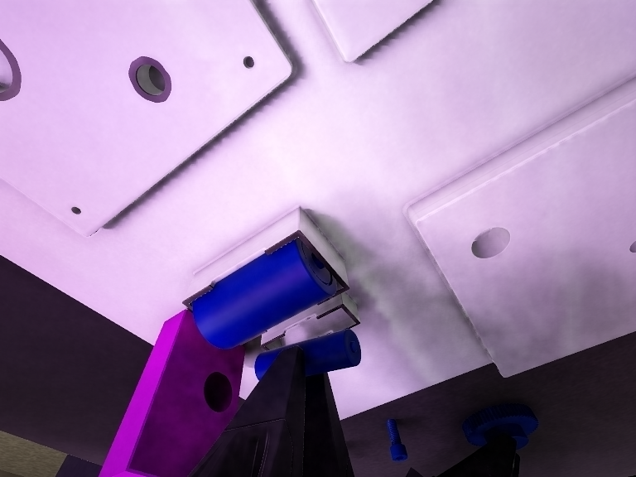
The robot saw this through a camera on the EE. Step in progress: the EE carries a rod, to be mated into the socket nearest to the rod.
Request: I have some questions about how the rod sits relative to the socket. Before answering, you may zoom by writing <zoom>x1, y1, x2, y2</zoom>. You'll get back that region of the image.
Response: <zoom>110, 237, 350, 477</zoom>
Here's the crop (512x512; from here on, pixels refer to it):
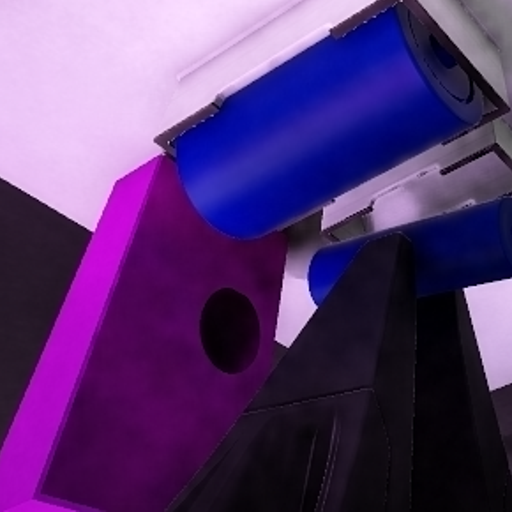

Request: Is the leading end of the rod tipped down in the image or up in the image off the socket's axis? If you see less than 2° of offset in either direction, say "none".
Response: Up

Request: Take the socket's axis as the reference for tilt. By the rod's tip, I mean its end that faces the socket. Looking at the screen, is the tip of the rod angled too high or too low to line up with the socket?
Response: Too high

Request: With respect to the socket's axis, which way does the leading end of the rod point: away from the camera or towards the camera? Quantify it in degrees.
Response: Away, 8.0°

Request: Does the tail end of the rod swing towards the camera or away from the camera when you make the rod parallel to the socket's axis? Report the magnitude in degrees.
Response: Away, 8.0°

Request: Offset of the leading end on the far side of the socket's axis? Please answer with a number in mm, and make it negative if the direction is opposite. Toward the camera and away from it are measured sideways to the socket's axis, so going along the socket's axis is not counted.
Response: 0.3
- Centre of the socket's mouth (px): [231, 329]
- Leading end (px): [328, 279]
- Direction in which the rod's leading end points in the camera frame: [-0.81, 0.37, 0.44]
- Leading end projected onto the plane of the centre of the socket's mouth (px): [231, 326]
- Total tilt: 11.9°
